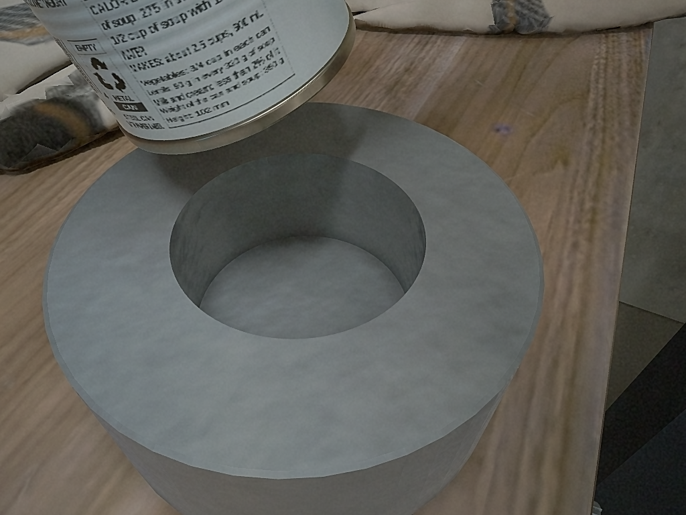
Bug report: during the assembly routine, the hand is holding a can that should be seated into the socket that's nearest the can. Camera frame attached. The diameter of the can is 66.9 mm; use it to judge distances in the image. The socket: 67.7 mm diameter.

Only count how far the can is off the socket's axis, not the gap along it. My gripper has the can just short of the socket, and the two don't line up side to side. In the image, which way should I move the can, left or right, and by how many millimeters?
Right, 12 mm
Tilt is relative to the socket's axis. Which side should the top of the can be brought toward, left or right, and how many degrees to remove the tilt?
Right, 19°
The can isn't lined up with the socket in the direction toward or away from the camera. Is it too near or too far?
Too far
